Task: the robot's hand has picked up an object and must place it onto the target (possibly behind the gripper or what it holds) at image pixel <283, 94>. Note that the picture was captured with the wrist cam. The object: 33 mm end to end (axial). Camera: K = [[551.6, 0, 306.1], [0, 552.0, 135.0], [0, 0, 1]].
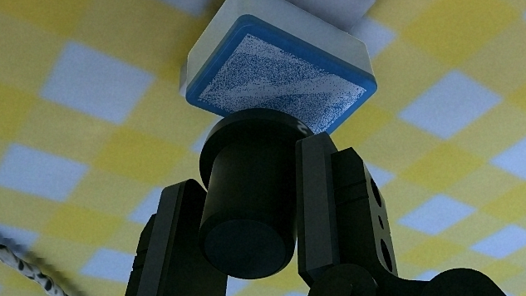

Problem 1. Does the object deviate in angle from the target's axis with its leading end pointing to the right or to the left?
Right
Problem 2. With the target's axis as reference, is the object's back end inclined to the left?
Yes
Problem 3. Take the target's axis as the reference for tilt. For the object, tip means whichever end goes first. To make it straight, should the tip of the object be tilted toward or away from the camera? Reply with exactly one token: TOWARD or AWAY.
TOWARD
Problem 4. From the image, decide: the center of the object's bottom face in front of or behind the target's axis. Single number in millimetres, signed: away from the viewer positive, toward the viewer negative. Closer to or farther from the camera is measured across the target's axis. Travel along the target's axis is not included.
8.6
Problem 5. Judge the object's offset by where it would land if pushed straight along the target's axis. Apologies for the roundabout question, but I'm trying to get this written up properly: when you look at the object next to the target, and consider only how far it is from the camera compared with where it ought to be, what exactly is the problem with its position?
It's too far from the camera
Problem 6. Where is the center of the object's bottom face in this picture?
[264, 157]
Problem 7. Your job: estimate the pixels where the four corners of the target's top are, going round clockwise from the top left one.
[243, 18], [383, 86], [313, 152], [180, 102]
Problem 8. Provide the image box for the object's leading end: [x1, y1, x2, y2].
[204, 105, 324, 204]
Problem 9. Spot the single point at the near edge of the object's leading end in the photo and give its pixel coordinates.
[261, 105]
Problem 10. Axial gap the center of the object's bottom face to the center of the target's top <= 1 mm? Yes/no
No
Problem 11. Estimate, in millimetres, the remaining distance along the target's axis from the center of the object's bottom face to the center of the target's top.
13.6 mm
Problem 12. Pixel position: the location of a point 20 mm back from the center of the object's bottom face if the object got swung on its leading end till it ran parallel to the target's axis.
[269, 224]
